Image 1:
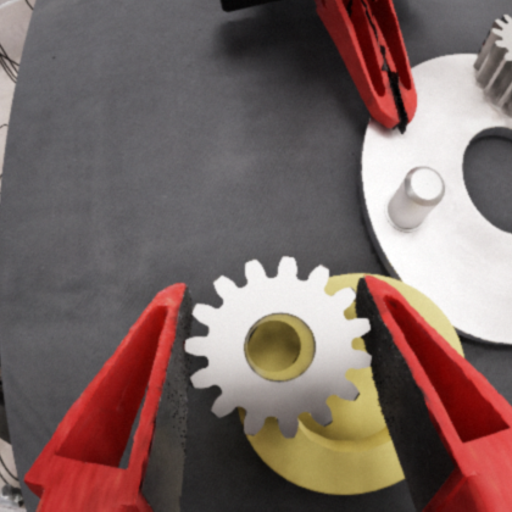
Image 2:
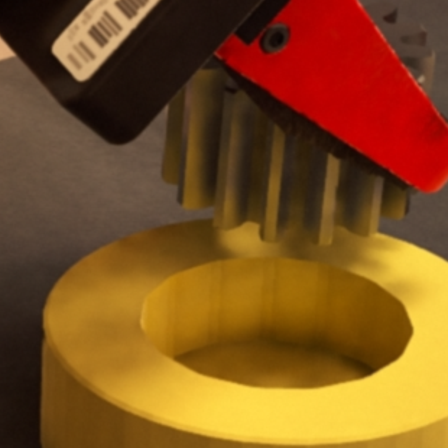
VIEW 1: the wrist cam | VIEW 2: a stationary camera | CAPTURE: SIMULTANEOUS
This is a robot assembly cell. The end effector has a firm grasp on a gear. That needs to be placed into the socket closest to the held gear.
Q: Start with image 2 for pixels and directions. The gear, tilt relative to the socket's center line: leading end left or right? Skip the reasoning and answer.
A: Left

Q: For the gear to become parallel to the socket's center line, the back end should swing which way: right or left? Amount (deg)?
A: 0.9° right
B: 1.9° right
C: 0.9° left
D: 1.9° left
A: D

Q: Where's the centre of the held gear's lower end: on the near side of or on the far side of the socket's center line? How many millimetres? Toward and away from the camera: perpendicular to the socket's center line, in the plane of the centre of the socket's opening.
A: Far side, 28.9 mm

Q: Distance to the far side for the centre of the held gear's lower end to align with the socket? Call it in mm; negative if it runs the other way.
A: -28.9

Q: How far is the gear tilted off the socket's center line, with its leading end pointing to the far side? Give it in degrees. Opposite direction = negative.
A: +4.3

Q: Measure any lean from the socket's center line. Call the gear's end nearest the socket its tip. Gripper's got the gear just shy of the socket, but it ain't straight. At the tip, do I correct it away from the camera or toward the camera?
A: Toward
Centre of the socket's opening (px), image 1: (357, 387)
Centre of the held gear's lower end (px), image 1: (274, 346)
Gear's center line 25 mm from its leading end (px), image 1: (279, 347)
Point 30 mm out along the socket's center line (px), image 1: (378, 400)
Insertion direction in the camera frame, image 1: [0.10, 0.45, 0.89]
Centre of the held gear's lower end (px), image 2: (289, 178)
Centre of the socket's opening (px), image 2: (276, 320)
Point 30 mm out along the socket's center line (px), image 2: (287, 150)
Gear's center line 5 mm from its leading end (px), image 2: (292, 151)
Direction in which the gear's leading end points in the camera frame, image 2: [-0.07, 0.85, 0.52]
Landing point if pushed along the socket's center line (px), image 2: (285, 237)
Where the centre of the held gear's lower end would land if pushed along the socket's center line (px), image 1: (275, 345)

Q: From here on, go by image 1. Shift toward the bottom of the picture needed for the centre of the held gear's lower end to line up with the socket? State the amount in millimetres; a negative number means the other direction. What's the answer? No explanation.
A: +14.7
